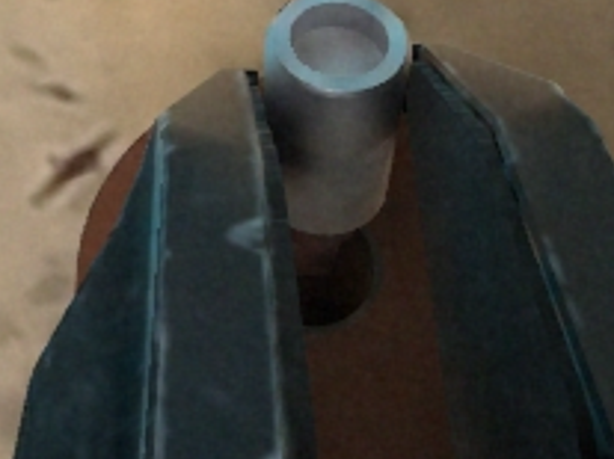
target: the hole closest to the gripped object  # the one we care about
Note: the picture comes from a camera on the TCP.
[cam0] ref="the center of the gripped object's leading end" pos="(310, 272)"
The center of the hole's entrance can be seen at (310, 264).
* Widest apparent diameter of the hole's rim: 130 px
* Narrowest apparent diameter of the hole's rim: 119 px
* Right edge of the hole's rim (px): (374, 273)
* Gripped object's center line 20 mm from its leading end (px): (325, 151)
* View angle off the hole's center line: 27°

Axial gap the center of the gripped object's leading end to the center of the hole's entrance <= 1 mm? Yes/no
No
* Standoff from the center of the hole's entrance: 0.0063 m
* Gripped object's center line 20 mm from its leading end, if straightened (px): (321, 166)
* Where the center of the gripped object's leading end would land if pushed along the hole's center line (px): (307, 301)
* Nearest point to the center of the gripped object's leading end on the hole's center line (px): (313, 235)

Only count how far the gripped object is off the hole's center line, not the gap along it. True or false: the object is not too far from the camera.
True

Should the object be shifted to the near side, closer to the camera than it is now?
No

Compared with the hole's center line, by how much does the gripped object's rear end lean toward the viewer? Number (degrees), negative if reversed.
-5

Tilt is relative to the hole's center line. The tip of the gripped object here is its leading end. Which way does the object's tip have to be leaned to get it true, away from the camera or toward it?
Away
